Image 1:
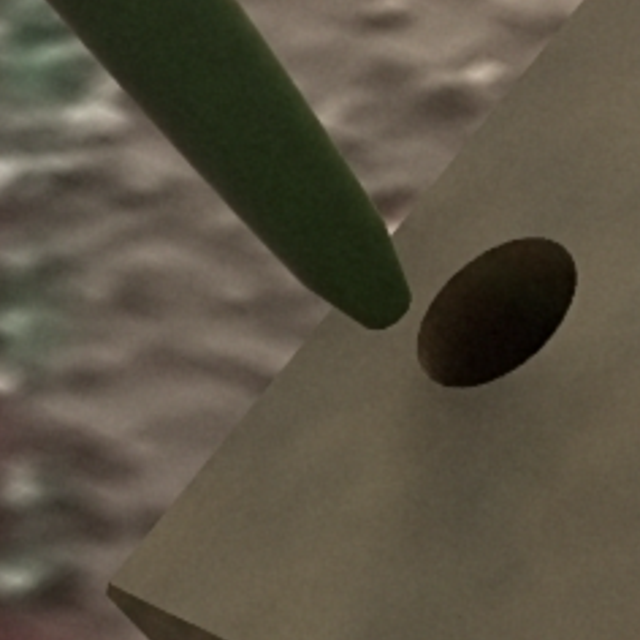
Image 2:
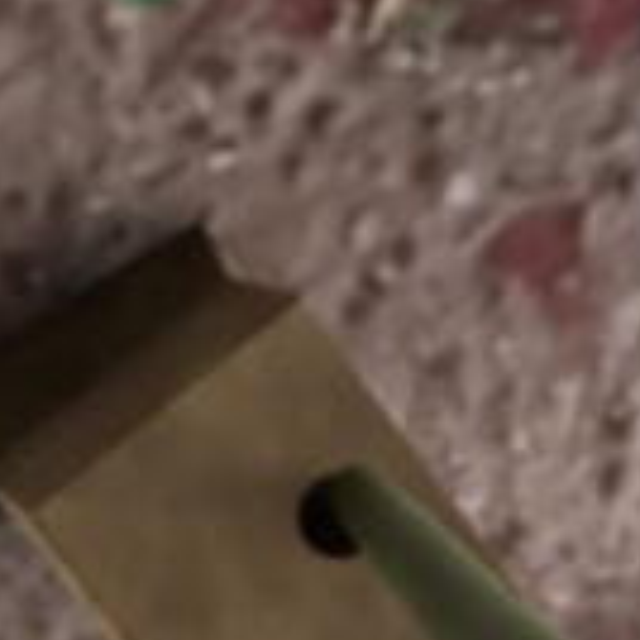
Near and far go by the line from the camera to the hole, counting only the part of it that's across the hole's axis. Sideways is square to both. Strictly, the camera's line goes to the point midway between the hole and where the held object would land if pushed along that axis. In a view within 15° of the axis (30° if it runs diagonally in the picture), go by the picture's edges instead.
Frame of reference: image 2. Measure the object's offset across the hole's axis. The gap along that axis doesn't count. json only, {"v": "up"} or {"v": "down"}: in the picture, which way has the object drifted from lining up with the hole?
{"v": "up"}
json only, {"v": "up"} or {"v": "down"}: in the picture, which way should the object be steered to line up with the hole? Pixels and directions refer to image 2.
{"v": "down"}
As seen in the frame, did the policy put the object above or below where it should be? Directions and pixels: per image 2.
Above
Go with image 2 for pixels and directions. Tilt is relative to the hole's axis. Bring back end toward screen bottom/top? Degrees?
Toward screen top, 4.6°
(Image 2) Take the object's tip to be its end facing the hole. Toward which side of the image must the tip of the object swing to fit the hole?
Left
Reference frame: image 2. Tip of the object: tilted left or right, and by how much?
Right by 4.3°
